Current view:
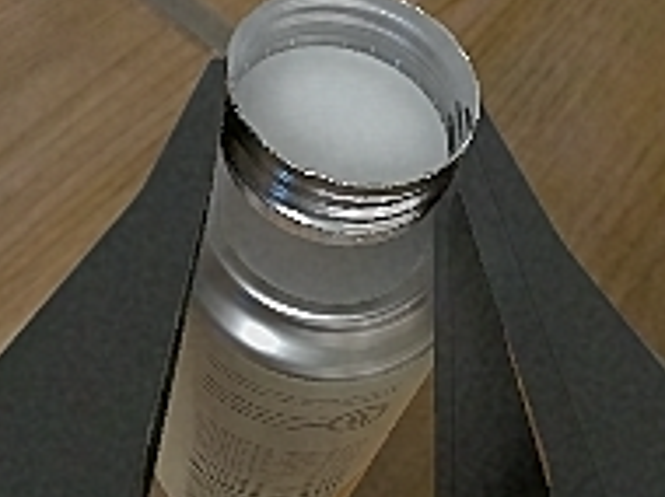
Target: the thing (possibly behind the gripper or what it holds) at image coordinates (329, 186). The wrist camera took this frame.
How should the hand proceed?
Tilt the grasped cap's tail end 5° toward the viewer, pivoting on its lower end. Move the grasped cap 0.0015 m to the right and 0.0107 m away from the viewer. Then slide it straight in.
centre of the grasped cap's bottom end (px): (333, 142)
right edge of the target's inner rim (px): (440, 224)
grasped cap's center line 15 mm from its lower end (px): (351, 82)
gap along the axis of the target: 0.0314 m
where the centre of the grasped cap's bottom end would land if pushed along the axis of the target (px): (306, 233)
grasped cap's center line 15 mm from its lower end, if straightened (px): (350, 88)
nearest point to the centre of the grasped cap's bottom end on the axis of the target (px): (358, 93)
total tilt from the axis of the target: 5°
